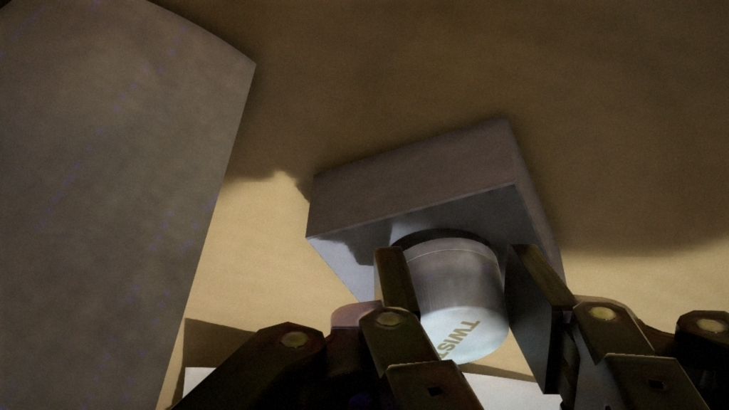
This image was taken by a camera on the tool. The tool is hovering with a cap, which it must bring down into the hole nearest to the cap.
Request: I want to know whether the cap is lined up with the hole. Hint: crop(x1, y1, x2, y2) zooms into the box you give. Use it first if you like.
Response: crop(380, 130, 600, 350)
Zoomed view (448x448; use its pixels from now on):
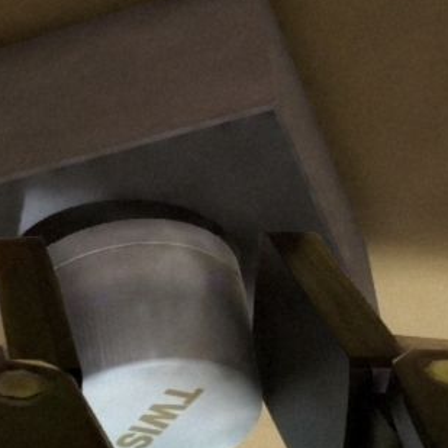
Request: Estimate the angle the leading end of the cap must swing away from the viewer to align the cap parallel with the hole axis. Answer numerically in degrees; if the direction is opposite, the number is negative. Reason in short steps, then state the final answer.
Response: If it were straight, the cap would be seen about 54° from end-on
It's seen about 54° from end-on
Its rear end leans 54 - 54 = 0°
Answer: 0
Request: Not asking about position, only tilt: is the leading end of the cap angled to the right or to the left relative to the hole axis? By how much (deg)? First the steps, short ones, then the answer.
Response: Leading end at (124, 291)
20 mm back along its center line: (149, 414)
If it were straight, that would be at (130, 416)
The difference has a component of 19.2 px to the right
At about 7.75 px/mm, that's 19.2 / 7.75 = 2.5 mm
Its rear end leans asin(2.5 / 20) = 7° that way, so its leading end points to the left
Answer: Left, 7 degrees
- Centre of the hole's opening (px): (122, 271)
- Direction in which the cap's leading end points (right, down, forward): [-0.08, -0.73, 0.68]
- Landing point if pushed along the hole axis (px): (123, 268)
